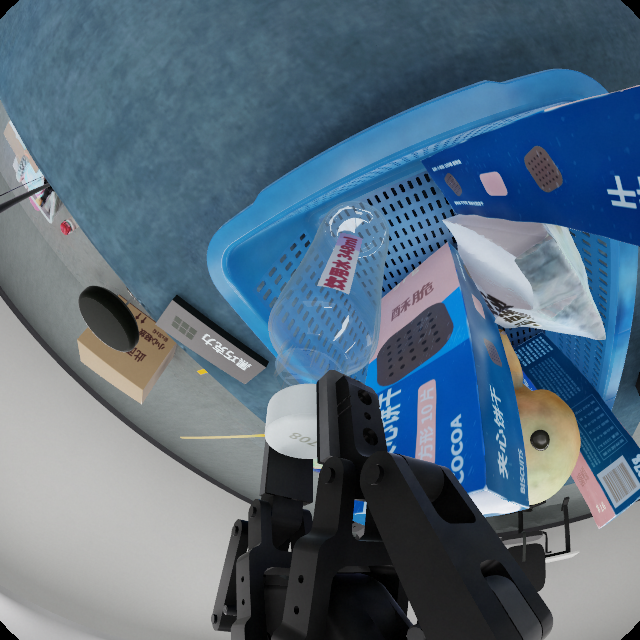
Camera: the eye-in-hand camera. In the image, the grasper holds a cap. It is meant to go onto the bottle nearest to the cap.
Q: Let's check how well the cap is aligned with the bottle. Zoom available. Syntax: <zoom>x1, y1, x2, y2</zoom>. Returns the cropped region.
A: <zoom>230, 330, 380, 480</zoom>
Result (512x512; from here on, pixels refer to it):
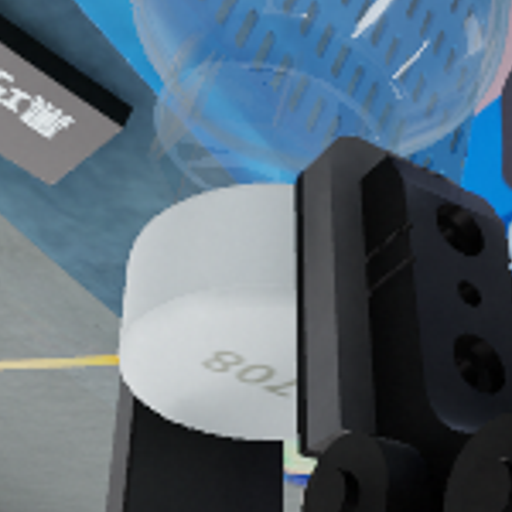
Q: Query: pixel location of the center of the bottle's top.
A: [256, 192]
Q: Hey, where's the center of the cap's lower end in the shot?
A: [271, 267]
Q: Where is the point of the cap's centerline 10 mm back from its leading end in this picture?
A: [271, 333]
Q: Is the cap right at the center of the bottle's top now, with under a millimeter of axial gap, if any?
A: No
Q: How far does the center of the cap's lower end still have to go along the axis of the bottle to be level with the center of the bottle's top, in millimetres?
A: 10 mm
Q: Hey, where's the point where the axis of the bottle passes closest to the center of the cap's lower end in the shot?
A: [235, 255]
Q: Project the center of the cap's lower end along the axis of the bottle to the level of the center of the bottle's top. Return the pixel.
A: [291, 203]
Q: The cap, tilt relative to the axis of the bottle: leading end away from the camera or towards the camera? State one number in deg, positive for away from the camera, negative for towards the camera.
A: +6
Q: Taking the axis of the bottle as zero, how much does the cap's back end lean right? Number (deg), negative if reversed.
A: +13
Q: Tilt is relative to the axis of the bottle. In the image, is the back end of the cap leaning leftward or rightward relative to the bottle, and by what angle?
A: Rightward, 13°
